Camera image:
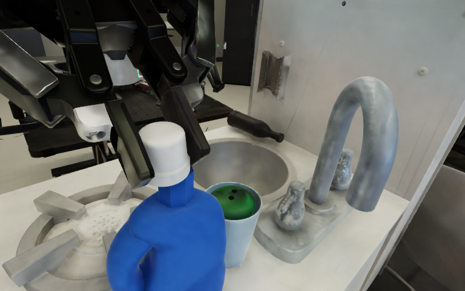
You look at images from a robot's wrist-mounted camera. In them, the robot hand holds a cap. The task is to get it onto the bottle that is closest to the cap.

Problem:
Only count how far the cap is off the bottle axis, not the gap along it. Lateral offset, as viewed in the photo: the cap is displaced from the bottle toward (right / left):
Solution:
Left
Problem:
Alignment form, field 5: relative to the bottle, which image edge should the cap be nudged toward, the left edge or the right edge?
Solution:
Right edge
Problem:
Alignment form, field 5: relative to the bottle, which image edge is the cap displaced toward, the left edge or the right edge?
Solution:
Left edge
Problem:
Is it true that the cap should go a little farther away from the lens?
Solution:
Yes
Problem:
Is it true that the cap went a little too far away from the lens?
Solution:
No
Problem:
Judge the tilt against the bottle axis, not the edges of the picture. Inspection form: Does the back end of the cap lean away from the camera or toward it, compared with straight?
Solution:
The back end leans 6° toward the camera.
